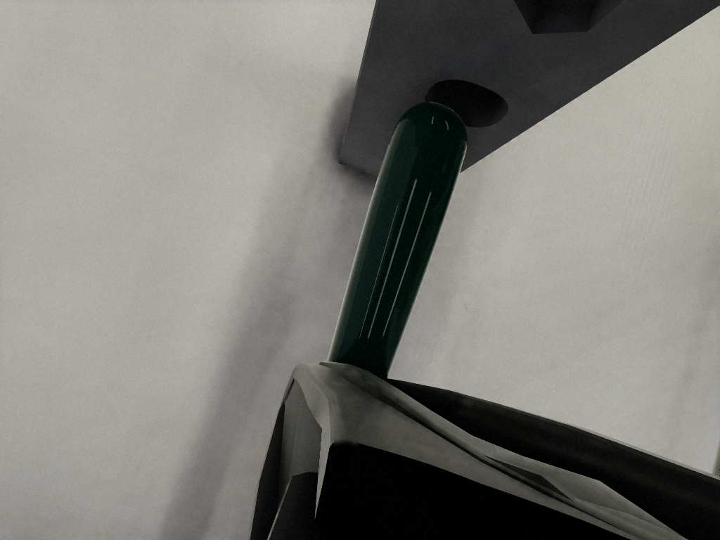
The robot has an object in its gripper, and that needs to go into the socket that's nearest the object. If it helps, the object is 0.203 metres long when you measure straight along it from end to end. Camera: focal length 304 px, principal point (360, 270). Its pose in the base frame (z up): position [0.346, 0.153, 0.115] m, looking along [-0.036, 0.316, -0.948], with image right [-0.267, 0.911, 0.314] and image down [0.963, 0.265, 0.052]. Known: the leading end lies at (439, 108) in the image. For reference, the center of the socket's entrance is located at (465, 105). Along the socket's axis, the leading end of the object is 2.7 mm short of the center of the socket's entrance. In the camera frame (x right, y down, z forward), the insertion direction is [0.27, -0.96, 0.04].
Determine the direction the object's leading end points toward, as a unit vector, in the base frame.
[-1.00, 0.02, 0.06]

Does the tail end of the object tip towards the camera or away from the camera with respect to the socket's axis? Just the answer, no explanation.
Away

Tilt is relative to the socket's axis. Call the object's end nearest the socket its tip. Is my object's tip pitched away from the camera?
No.

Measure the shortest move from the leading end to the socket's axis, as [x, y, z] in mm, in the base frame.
[0.0, 5.3, 0.5]

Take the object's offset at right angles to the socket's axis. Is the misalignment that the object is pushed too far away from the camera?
No

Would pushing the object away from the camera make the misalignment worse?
No

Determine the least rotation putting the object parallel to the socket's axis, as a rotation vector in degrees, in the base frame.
[0, -4, 1]

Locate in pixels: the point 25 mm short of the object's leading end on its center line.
(402, 225)

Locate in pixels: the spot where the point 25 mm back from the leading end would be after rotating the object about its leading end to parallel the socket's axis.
(407, 225)

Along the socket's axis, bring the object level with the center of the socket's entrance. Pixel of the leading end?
(443, 95)
